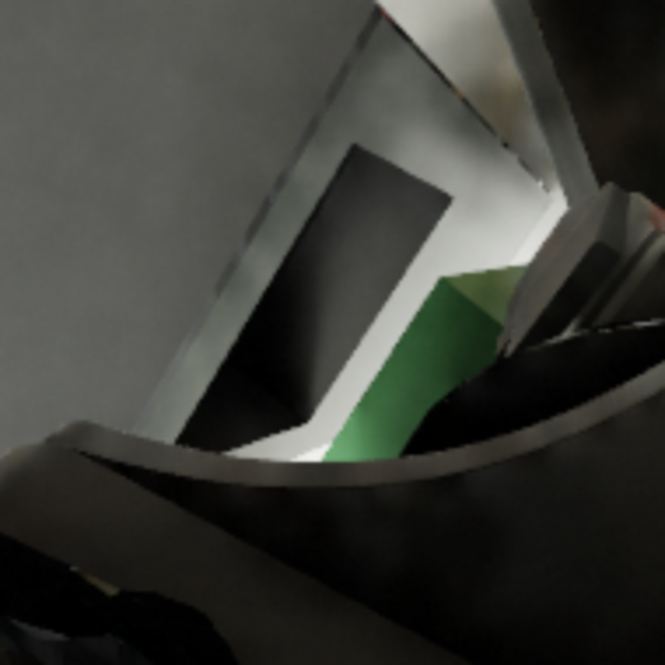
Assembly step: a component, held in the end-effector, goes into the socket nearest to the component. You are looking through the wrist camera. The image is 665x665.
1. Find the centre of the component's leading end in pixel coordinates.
[411, 388]
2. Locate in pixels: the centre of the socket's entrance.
[324, 318]
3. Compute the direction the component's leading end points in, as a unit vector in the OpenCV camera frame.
[-0.78, -0.63, 0.06]
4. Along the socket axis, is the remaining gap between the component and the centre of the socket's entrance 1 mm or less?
No
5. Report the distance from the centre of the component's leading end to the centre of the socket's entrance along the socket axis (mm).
13.2
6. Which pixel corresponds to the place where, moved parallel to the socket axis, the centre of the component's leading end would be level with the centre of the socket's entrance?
[329, 327]
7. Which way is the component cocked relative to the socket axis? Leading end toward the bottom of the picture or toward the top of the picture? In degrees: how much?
2° up
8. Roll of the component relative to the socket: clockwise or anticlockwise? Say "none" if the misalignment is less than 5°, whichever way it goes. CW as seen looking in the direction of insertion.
Anticlockwise
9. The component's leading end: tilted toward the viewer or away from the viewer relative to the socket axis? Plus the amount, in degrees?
1° away
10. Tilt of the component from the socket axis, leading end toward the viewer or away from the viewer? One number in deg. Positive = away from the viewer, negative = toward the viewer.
+1
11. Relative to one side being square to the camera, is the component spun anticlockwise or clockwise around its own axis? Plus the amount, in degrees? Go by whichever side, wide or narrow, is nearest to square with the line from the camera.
22° anticlockwise
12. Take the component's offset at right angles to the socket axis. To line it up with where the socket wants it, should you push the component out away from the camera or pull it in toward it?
Pull in
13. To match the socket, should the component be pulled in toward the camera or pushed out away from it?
Pulled in
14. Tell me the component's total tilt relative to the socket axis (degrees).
2
